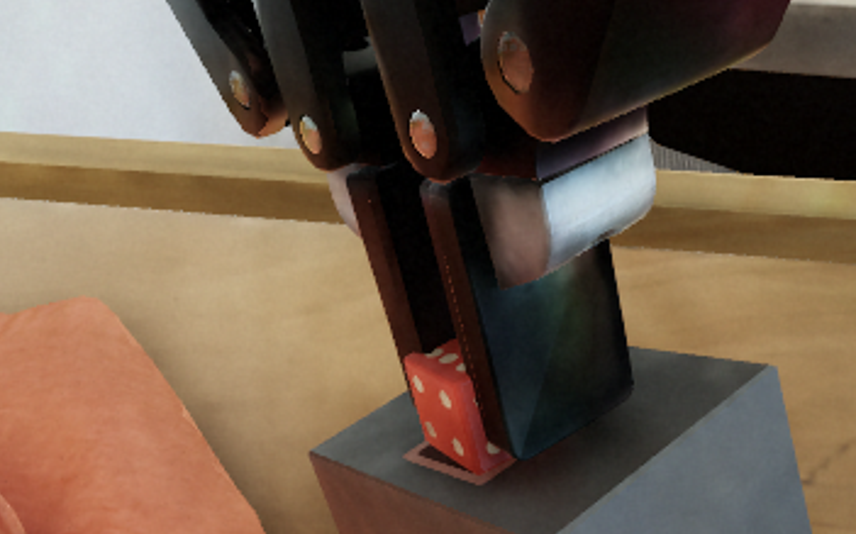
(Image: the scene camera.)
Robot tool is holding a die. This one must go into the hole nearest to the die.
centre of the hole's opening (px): [484, 438]
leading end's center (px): [492, 438]
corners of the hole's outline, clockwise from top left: [415, 454], [487, 406], [557, 422], [481, 476]
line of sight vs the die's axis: 60.1 degrees
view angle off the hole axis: 63.4 degrees
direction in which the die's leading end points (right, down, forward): [0.26, 0.90, 0.35]

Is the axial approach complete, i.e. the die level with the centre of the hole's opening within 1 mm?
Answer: yes
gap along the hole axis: 0.9 mm
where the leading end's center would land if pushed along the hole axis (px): [494, 444]

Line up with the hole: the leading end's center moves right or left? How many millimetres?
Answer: left, 1.1 mm

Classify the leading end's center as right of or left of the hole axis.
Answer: right

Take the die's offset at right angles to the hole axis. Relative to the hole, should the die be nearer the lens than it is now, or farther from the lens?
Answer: Farther

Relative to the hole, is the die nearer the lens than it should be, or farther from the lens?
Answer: Nearer

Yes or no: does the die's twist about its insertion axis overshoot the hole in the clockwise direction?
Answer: Yes

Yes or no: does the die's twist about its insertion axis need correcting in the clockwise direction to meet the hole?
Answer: No
